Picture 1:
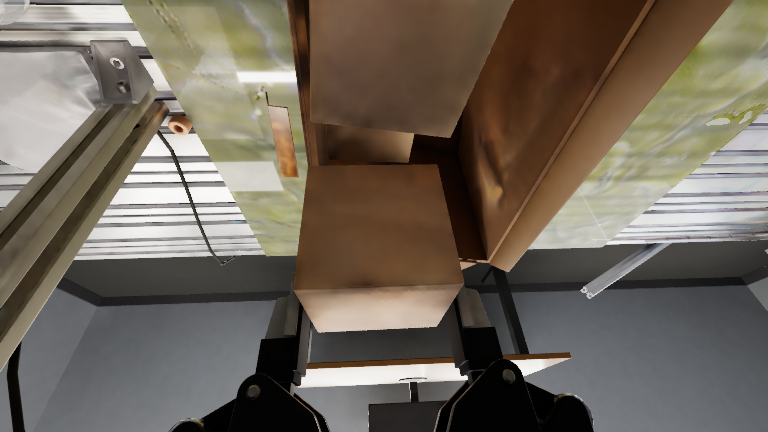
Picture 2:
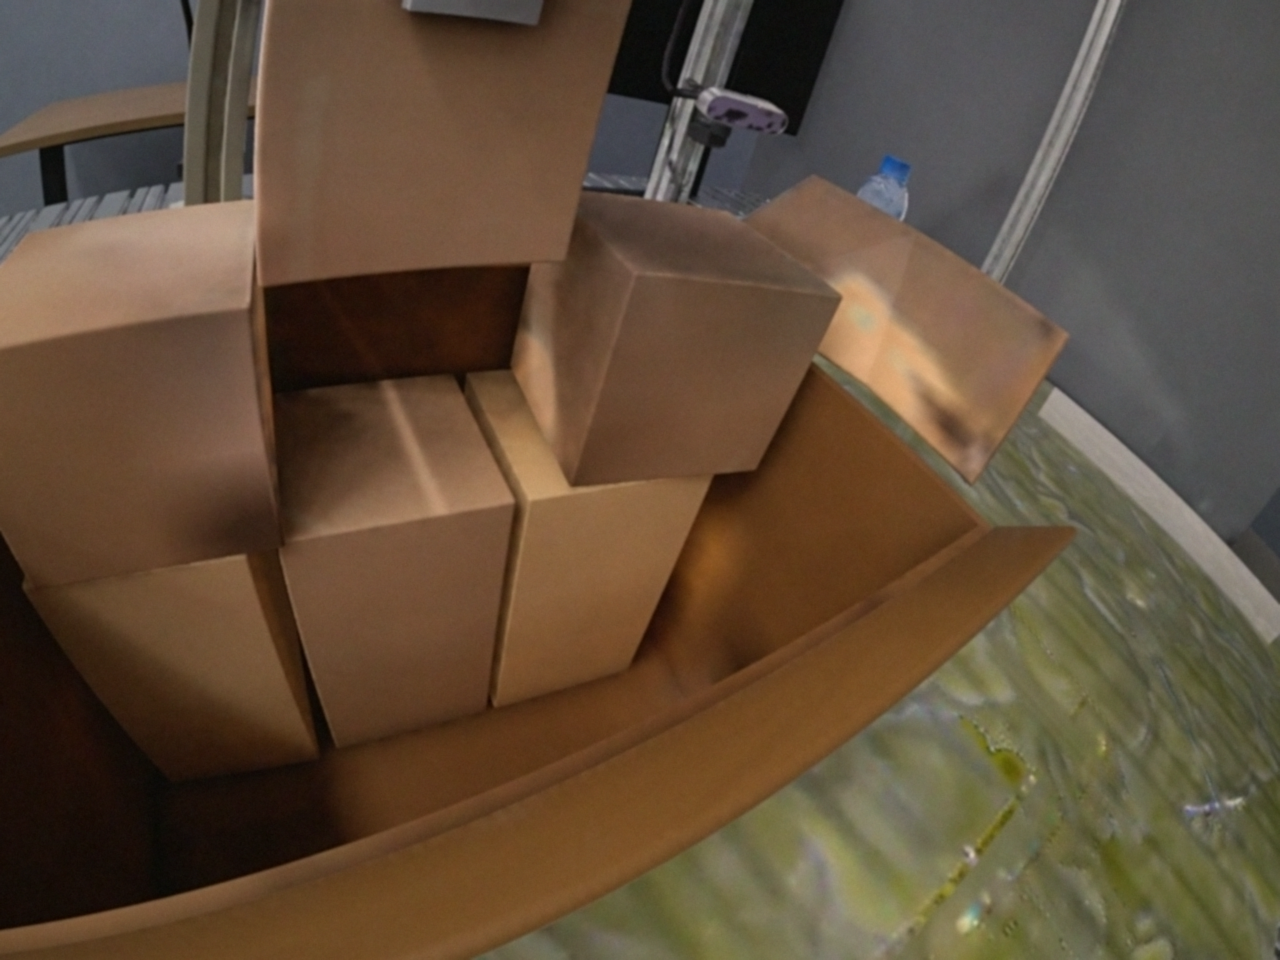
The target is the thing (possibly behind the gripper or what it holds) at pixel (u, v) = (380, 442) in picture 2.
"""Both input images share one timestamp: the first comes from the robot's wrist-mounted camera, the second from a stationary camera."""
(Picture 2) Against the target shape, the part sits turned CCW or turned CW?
CCW
